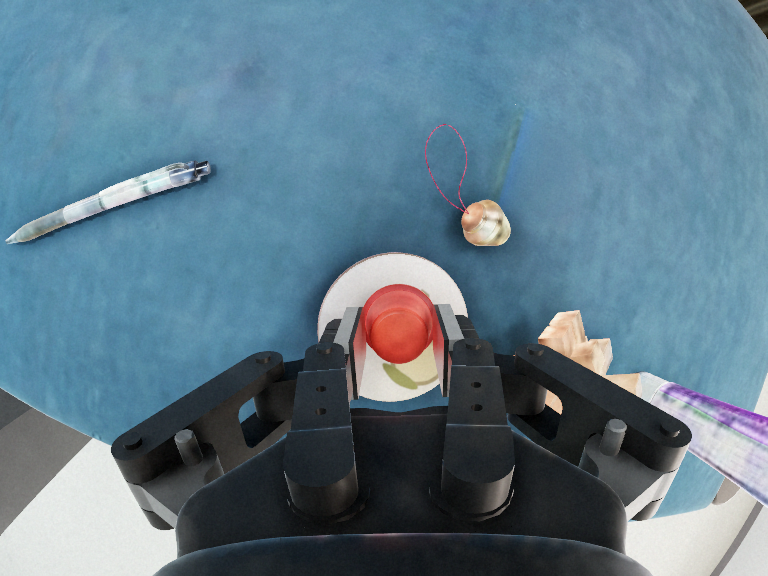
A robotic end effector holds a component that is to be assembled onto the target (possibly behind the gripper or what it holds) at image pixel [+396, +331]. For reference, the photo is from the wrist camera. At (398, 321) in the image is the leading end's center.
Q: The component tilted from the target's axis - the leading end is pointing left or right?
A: right
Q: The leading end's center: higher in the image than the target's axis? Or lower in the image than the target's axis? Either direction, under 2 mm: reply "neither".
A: higher
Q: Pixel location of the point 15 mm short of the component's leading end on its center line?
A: (398, 329)
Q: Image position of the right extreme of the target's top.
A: (468, 327)
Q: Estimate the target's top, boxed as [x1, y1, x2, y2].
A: [318, 253, 468, 401]
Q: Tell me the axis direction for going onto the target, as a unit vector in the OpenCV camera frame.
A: [-0.16, -0.13, 0.98]
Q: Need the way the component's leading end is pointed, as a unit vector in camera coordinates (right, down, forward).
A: [0.04, -0.14, 0.99]
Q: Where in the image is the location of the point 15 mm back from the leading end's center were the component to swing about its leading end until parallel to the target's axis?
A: (406, 329)
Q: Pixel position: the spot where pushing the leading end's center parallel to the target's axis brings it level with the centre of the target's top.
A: (395, 318)
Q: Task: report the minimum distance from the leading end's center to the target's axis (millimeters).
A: 6
